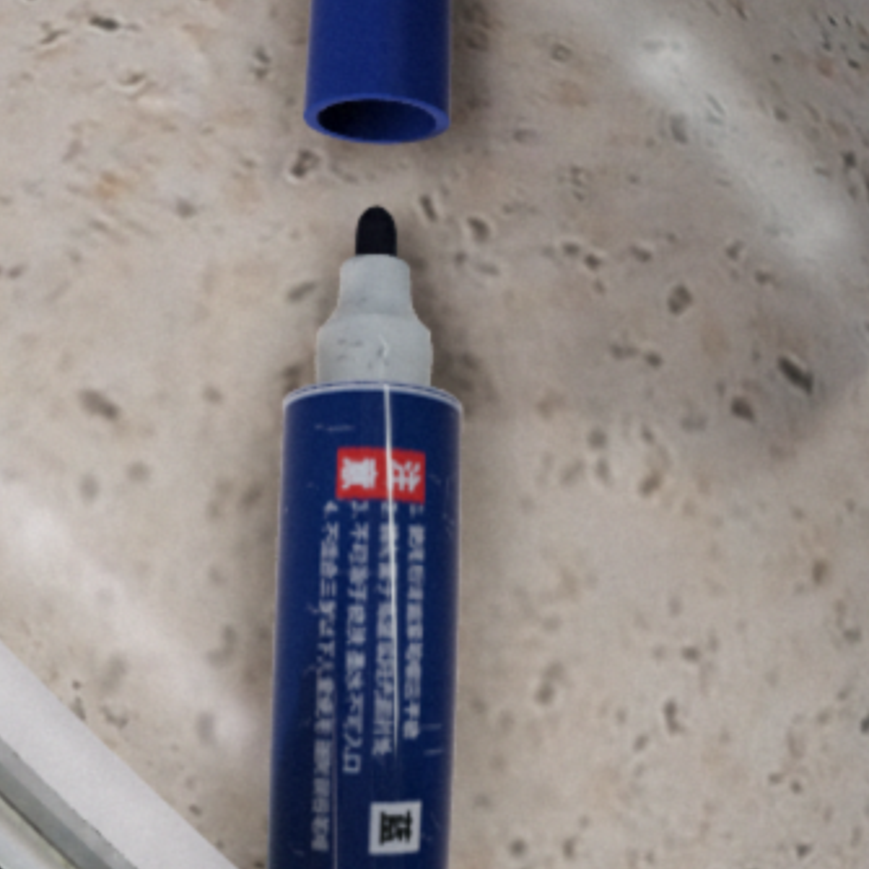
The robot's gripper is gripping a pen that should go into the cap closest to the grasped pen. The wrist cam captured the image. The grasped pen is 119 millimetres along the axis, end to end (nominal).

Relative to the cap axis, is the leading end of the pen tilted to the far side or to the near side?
far side
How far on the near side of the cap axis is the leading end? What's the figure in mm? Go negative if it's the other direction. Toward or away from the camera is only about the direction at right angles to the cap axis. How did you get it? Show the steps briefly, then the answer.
Leading end at (376, 207), cap at (376, 121)
Gap along the axis ≈ 8.7 mm
Pushed straight in, it lands at (379, 137)
Its miss has a component of 15.6 px to the far side
Scale that way ≈ 3.07 px/mm
Offset = 15.6 / 3.07 = 5.1 mm
=> -5.1
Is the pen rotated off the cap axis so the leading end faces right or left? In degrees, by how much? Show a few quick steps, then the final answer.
Leading end at (376, 207)
50 mm back along its center line: (365, 656)
If it were straight, that would be at (357, 643)
The difference has a component of 8.4 px right
At about 9.23 px/mm, that's 8.4 / 9.23 = 0.9 mm
Its rear end leans asin(0.9 / 50) = 1° that way, so its leading end points left
=> 1° left
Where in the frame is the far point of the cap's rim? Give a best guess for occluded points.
(376, 140)
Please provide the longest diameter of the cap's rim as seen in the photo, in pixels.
118
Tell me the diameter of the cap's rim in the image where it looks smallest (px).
40
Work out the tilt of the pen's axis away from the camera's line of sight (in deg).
61
